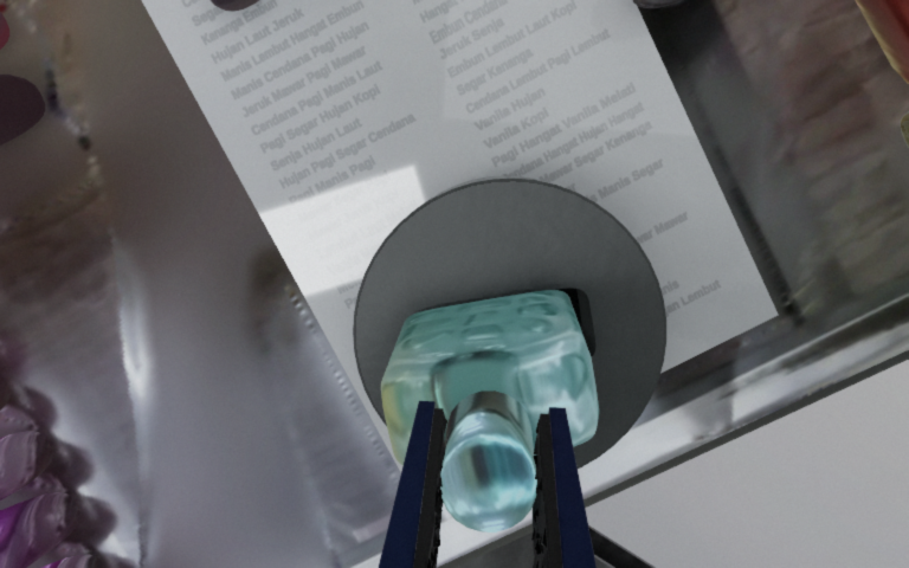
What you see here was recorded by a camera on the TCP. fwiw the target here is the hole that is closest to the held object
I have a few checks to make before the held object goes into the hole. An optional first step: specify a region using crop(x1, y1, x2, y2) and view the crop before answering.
crop(210, 100, 640, 530)
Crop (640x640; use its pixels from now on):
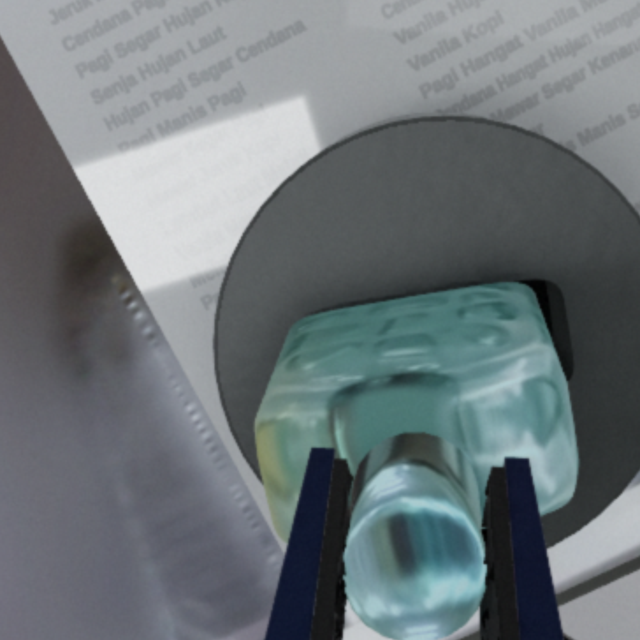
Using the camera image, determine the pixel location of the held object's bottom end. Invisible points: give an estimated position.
(417, 350)
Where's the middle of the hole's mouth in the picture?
(444, 351)
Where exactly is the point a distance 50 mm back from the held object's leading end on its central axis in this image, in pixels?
(416, 430)
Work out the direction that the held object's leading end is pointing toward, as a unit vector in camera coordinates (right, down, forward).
[0.05, -0.25, 0.97]
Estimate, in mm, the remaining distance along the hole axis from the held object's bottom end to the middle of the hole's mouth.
Unclear when looking along the axis: probably 0 to 25 mm. A look from the side would settle it.
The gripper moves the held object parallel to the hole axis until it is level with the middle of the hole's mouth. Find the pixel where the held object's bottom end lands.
(417, 347)
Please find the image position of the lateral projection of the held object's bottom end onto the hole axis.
(445, 354)
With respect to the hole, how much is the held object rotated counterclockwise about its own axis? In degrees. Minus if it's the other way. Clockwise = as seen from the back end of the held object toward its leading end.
0
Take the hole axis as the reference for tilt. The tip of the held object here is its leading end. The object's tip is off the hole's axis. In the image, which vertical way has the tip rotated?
Up
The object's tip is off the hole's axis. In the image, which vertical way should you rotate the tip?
Down
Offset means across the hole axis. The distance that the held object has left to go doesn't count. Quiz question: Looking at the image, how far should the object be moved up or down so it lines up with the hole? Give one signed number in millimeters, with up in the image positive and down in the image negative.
-0.9 mm
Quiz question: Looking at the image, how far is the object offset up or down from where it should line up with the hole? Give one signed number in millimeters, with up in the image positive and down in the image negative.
+0.9 mm
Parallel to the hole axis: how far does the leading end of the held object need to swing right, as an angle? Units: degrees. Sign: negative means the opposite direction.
-1
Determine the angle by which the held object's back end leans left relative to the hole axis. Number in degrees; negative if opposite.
1
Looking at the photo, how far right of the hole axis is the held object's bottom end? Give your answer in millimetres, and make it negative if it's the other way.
-6.6
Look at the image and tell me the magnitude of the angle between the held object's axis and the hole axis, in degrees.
5 deg
